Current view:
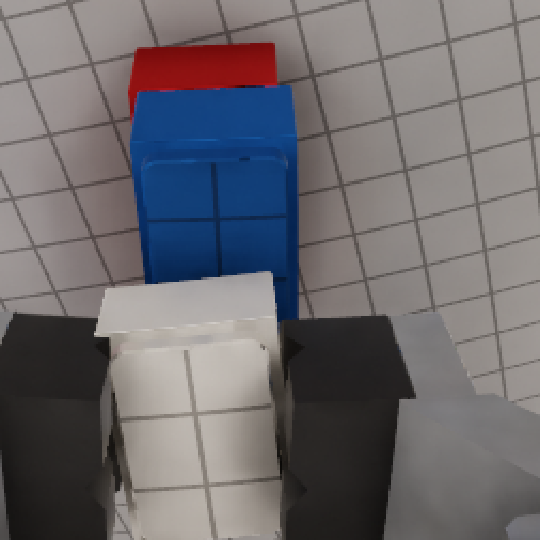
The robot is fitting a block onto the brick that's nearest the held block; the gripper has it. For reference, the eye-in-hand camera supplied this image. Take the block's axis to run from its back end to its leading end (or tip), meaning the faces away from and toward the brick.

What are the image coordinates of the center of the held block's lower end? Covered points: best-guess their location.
(203, 386)
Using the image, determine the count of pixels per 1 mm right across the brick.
9.6
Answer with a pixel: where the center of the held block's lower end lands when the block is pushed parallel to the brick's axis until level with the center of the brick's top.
(205, 335)
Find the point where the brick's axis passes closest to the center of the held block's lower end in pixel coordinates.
(222, 389)
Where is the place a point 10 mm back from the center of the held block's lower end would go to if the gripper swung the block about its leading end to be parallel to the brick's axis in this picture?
(200, 463)
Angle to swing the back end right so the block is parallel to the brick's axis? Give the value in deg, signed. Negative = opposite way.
-0.4
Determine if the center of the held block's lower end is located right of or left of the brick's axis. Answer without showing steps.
left
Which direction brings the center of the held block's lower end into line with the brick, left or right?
right
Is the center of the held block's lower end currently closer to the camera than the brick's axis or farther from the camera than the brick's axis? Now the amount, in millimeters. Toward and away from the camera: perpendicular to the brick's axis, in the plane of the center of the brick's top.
0.3 mm closer
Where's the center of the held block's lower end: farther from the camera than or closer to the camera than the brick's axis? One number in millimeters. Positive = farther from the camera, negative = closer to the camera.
-0.3
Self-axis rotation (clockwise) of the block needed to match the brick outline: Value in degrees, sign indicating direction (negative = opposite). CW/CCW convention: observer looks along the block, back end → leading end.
+4.4
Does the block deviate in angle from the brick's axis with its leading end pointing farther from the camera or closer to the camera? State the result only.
farther
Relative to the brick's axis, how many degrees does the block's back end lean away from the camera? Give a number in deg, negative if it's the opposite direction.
-16.5
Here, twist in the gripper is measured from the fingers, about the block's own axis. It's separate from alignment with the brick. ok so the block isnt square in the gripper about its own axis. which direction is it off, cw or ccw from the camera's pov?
ccw
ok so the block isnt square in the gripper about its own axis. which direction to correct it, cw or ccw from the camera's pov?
cw
